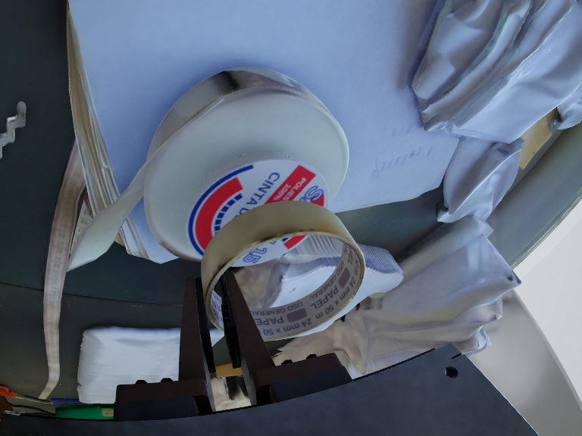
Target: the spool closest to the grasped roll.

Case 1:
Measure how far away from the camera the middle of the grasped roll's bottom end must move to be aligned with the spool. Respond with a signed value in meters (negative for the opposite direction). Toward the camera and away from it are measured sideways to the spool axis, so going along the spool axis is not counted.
-0.0124
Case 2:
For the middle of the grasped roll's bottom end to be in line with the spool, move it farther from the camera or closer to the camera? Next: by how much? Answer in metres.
0.0124 m closer
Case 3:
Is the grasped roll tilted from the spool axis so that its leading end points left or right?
Right
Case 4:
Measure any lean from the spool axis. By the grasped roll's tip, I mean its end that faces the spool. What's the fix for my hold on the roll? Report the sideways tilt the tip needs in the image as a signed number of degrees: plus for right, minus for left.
-2°
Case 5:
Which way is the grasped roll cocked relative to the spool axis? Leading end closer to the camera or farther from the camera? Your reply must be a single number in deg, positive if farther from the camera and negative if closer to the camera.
13
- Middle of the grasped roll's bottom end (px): [277, 264]
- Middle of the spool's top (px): [261, 222]
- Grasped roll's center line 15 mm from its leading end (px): [285, 285]
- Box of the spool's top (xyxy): [185, 159, 329, 267]
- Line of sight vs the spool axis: 52°
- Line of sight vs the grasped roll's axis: 48°
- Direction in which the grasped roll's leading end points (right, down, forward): [-0.29, -0.58, 0.76]
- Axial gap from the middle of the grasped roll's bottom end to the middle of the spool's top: 0.0205 m
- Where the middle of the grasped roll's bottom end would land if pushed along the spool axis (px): [264, 235]
